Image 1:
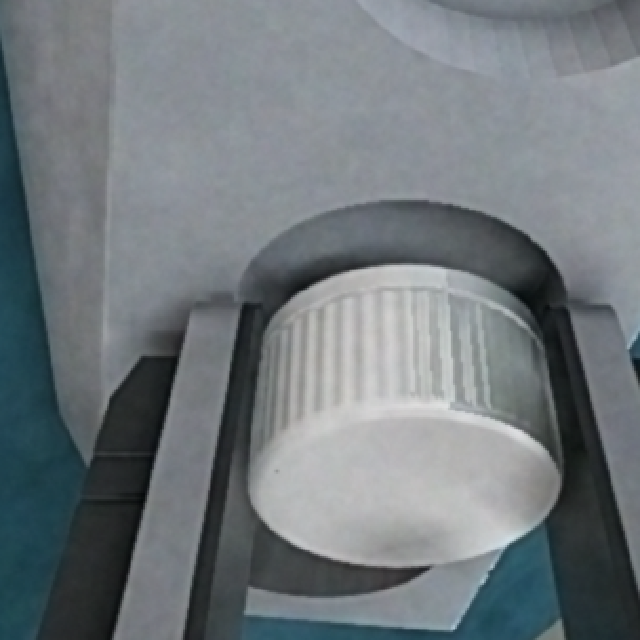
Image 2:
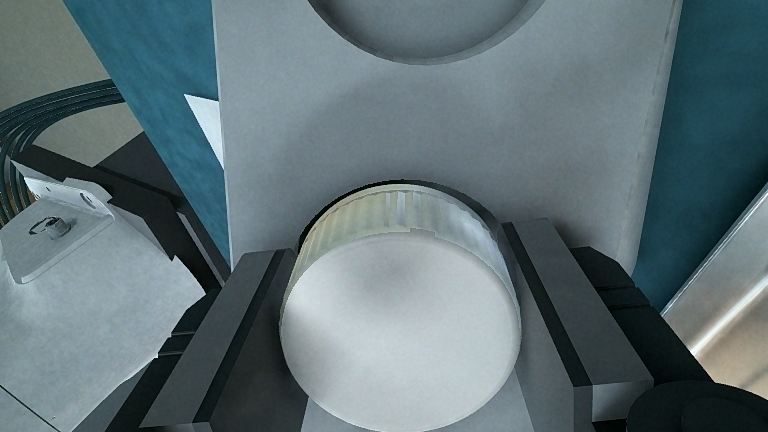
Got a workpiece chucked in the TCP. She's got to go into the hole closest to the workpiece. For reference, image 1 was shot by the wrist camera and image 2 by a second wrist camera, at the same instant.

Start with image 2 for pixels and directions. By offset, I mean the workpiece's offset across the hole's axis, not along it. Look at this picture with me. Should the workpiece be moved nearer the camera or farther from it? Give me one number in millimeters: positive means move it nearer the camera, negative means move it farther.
-3.3 mm

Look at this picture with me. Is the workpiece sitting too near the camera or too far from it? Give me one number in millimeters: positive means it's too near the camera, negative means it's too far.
+3.3 mm

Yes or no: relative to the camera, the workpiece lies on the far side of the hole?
No
